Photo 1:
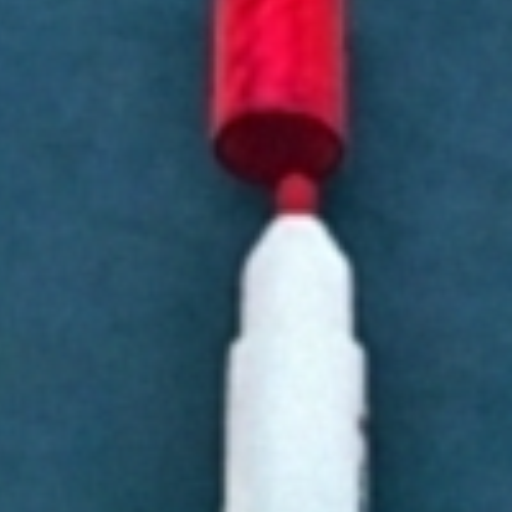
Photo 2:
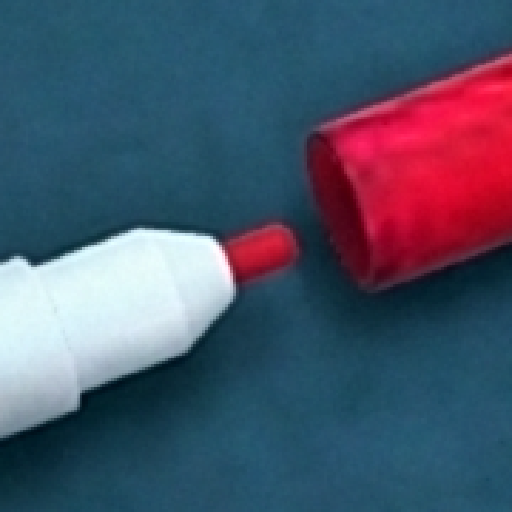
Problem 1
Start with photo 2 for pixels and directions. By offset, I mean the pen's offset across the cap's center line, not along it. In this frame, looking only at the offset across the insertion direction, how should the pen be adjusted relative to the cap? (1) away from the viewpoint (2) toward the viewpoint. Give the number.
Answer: 1

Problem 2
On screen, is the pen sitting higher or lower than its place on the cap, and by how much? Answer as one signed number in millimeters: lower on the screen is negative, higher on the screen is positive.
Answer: -1.0 mm

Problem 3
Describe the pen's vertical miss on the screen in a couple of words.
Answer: Too far down
